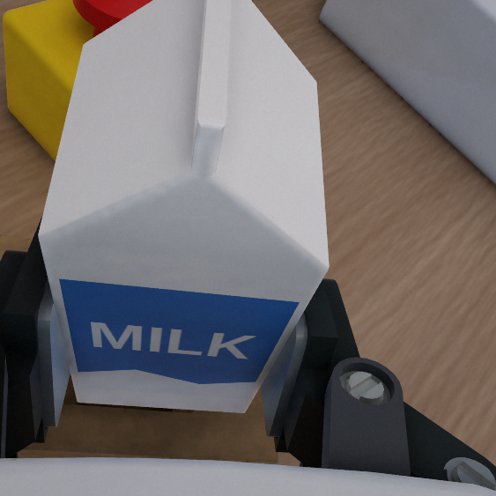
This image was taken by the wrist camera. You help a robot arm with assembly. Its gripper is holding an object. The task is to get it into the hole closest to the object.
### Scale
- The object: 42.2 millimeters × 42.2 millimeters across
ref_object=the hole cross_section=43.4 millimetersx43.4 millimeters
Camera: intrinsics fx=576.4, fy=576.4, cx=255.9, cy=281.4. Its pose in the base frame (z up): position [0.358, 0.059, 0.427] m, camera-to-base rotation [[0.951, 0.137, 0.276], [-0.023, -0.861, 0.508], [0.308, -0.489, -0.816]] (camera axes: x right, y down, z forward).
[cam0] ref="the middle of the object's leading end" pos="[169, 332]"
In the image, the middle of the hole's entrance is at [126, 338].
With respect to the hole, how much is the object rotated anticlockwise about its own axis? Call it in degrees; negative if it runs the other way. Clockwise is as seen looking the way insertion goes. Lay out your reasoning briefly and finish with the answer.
Across its lower end, its midline runs from [89, 325] to [246, 339]
Matched to the hole, that would run from [88, 327] to [246, 337]
So it's rolled about 2° clockwise
Answer: -2

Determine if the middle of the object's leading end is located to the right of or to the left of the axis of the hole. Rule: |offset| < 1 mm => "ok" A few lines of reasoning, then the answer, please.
Lower end at [169, 332], hole at [126, 338]
Gap along the axis ≈ 23.5 mm
Pushed straight in, it lands at [155, 365]
Its miss has a component of 36.0 px to the right
Scale that way ≈ 3.34 px/mm
Offset = 36.0 / 3.34 = 10.8 mm
Answer: Right

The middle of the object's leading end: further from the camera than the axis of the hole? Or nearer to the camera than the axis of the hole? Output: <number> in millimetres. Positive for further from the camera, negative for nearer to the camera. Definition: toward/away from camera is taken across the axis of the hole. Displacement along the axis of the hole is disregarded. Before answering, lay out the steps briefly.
Lower end at [169, 332], hole at [126, 338]
Gap along the axis ≈ 23.5 mm
Pushed straight in, it lands at [155, 365]
Its miss has a component of 16.1 px nearer to the camera
Scale that way ≈ 3.06 px/mm
Offset = 16.1 / 3.06 = 5.3 mm
Answer: -5.3

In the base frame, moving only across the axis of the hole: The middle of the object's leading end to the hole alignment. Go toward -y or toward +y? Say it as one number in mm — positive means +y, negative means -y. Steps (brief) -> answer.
Move to the right ≈ -10.8 mm, along [0.97, -0.24, 0.00]
Move further from the camera ≈ 5.3 mm, along [0.24, 0.97, 0.00]
y: -10.8 × -0.24 + 5.3 × 0.97 = 7.7 mm
Answer: 7.7

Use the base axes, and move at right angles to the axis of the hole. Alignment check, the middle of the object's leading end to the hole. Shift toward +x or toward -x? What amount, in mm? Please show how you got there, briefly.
Move to the right ≈ -10.8 mm, along [0.97, -0.24, 0.00]
Move further from the camera ≈ 5.3 mm, along [0.24, 0.97, 0.00]
x: -10.8 × 0.97 + 5.3 × 0.24 = -9.2 mm
Answer: 9.2 mm -x

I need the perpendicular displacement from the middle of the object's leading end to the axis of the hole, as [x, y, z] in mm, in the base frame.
[-9.2, 7.7, 0.0]

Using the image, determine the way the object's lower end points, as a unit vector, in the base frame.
[0.12, 0.01, -0.99]

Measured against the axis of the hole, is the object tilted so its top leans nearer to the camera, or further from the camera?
Nearer

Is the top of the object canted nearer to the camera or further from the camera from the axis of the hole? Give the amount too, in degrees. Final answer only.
2 deg nearer

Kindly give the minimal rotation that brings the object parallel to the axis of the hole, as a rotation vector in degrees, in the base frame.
[-1, 7, 0]
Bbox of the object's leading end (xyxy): [76, 258, 247, 414]
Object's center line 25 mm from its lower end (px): [176, 287]
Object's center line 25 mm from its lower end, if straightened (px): [189, 287]
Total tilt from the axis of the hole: 7 deg
